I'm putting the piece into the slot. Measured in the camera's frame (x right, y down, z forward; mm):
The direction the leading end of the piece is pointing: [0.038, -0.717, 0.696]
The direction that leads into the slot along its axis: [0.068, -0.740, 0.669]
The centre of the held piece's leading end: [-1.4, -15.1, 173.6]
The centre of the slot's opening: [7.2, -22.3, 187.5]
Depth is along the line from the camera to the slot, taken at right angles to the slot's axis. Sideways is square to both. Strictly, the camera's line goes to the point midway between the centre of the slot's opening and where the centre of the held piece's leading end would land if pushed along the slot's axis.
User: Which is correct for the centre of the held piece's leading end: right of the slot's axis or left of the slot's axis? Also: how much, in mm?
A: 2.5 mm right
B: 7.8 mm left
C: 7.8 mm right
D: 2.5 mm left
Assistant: B

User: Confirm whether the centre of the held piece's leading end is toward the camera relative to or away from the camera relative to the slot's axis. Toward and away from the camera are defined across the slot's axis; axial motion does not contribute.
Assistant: toward

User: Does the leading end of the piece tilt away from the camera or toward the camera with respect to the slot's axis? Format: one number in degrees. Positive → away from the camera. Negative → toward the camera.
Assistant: +2

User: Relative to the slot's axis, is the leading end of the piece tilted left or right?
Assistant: left
